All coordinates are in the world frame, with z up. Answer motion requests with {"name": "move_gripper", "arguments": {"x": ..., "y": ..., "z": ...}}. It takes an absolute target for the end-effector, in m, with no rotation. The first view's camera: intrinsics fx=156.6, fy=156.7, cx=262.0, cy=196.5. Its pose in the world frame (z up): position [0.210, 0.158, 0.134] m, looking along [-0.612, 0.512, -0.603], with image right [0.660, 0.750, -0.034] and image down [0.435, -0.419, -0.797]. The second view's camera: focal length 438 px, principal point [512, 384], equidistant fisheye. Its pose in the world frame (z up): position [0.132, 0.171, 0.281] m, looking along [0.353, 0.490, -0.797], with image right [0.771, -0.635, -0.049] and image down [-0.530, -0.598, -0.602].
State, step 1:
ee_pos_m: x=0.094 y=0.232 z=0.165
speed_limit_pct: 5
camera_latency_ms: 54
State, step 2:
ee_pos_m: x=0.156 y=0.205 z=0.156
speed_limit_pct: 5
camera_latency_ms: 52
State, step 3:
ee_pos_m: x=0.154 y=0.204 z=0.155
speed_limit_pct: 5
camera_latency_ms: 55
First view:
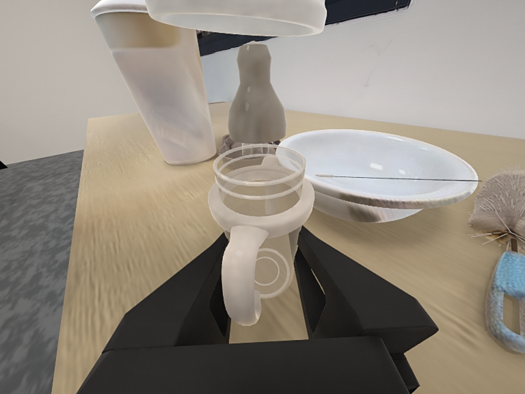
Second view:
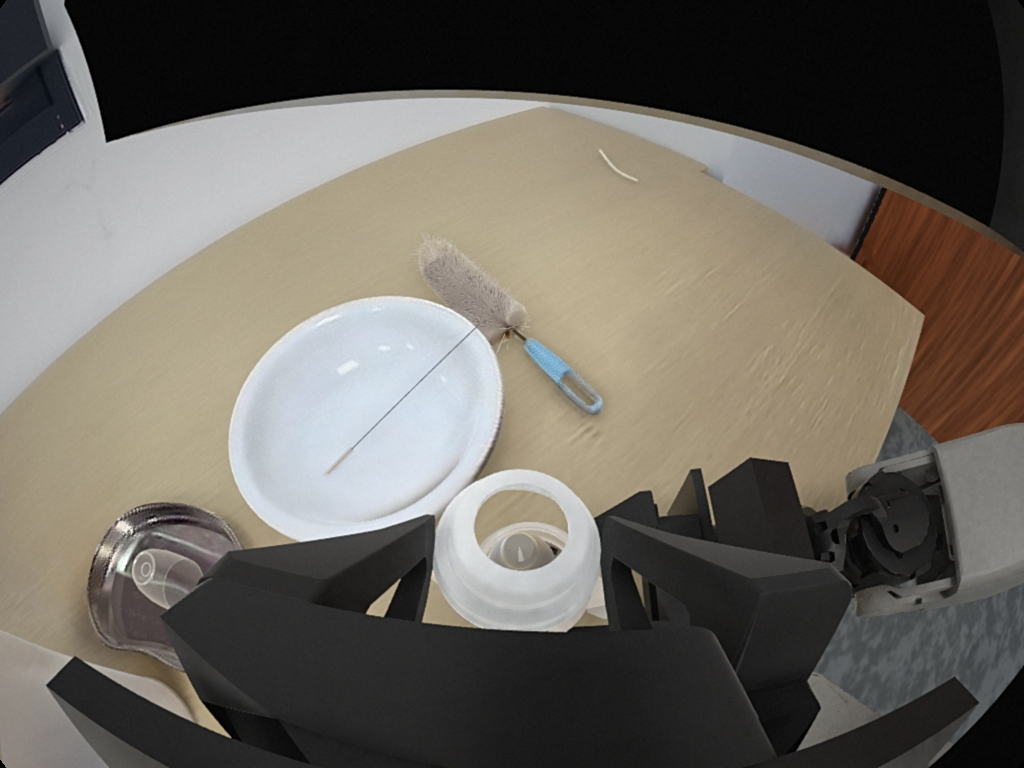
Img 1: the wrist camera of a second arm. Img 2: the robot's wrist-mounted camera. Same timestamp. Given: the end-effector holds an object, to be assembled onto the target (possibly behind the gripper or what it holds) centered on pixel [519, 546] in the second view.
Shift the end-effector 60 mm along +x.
{"name": "move_gripper", "arguments": {"x": 0.214, "y": 0.204, "z": 0.155}}

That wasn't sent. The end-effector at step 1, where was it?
x=0.094 y=0.232 z=0.165

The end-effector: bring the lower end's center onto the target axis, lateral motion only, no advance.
{"name": "move_gripper", "arguments": {"x": 0.157, "y": 0.206, "z": 0.155}}
